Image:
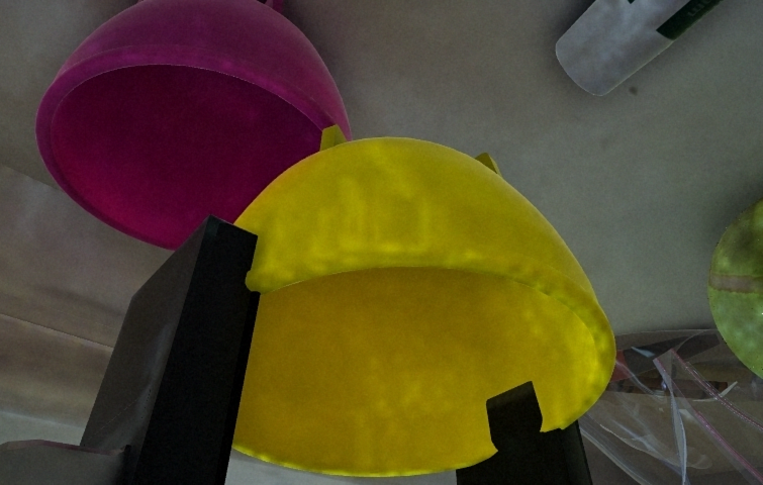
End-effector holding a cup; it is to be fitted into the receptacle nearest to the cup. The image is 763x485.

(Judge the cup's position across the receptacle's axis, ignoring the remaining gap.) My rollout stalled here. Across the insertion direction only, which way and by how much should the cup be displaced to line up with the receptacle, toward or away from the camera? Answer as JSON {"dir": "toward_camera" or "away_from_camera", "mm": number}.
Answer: {"dir": "away_from_camera", "mm": 9}

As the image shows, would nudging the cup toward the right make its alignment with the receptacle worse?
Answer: Yes

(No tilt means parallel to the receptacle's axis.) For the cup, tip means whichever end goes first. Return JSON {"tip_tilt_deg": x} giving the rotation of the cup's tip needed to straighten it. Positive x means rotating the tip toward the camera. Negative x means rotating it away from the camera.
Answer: {"tip_tilt_deg": 9.4}

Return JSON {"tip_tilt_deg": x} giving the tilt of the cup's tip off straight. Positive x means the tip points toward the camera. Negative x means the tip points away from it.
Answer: {"tip_tilt_deg": -9.4}

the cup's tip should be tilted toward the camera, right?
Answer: yes
